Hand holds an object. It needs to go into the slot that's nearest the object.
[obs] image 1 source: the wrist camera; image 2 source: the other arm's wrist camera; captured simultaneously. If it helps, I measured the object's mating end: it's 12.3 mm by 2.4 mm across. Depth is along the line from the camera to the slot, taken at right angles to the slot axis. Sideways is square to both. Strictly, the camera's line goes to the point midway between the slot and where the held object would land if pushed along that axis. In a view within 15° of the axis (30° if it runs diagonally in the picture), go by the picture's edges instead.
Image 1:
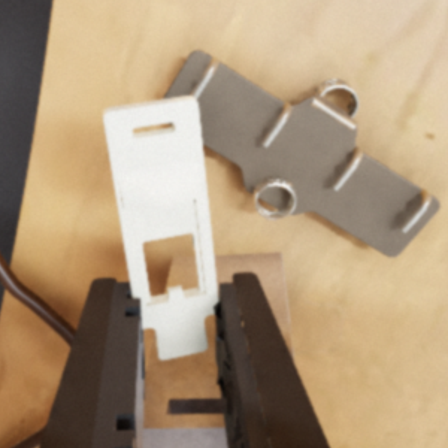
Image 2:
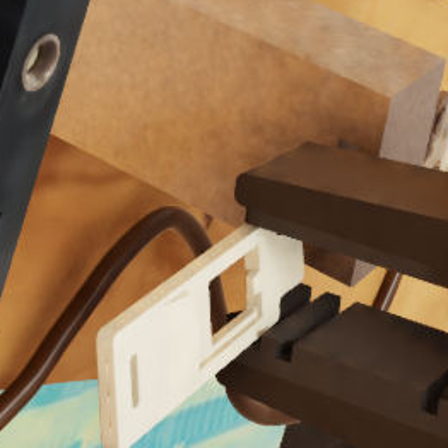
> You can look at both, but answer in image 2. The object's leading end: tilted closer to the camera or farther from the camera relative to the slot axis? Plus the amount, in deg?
Farther, 1°
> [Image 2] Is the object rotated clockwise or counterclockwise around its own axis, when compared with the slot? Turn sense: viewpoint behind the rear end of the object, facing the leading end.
Counterclockwise
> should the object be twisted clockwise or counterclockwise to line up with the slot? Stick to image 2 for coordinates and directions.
clockwise
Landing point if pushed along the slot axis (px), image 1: [190, 409]
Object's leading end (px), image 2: [294, 246]
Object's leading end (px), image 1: [182, 351]
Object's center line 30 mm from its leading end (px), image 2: [157, 354]
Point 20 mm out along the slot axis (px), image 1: [194, 299]
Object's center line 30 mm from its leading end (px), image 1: [158, 169]
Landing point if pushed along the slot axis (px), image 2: [339, 211]
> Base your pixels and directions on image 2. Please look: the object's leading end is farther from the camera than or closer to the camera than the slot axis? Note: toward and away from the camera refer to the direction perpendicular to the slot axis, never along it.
Farther
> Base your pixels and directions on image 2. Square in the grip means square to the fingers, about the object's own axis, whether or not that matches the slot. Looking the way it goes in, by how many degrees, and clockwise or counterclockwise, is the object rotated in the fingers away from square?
It's rotated 7° counterclockwise away from square.
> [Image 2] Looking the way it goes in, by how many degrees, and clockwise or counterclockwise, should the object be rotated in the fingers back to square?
It should be rotated 7° clockwise back to square.
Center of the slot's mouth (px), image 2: [339, 190]
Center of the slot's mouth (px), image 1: [207, 406]
